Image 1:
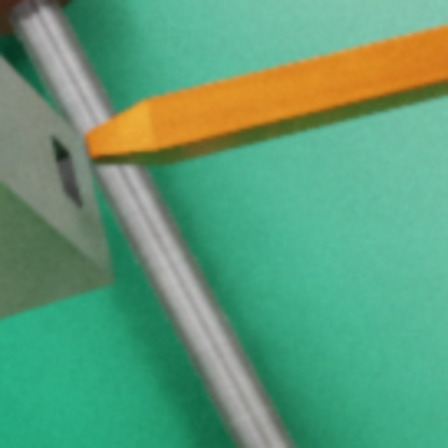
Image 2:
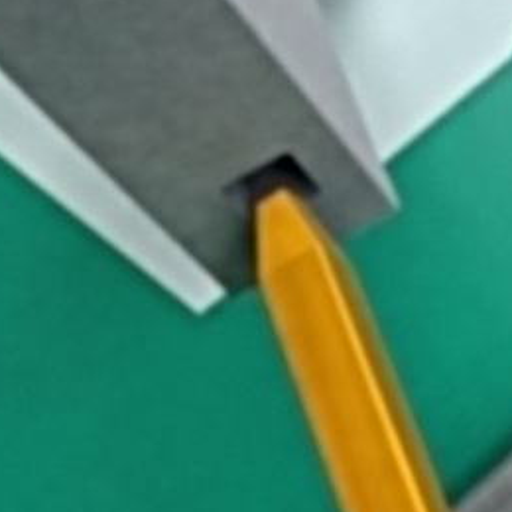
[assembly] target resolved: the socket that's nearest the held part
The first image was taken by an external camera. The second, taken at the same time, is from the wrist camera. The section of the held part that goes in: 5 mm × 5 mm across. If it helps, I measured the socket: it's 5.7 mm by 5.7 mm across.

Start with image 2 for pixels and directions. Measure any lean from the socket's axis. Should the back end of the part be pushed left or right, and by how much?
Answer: Left, 2°

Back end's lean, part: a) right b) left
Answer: a

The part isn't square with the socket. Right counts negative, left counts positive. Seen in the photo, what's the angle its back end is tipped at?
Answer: -2°

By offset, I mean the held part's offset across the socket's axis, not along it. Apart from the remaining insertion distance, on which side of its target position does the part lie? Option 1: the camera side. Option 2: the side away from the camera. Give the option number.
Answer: 1

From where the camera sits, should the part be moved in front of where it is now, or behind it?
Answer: behind

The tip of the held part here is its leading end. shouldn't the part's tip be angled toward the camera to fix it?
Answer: no

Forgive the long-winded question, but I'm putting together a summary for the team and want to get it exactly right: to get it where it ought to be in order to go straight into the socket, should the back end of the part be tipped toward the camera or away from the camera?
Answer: Toward

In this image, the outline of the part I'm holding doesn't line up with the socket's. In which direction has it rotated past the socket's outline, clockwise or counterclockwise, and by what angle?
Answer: Counterclockwise, 5°.

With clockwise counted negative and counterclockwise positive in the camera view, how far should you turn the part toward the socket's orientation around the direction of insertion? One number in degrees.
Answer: -5°
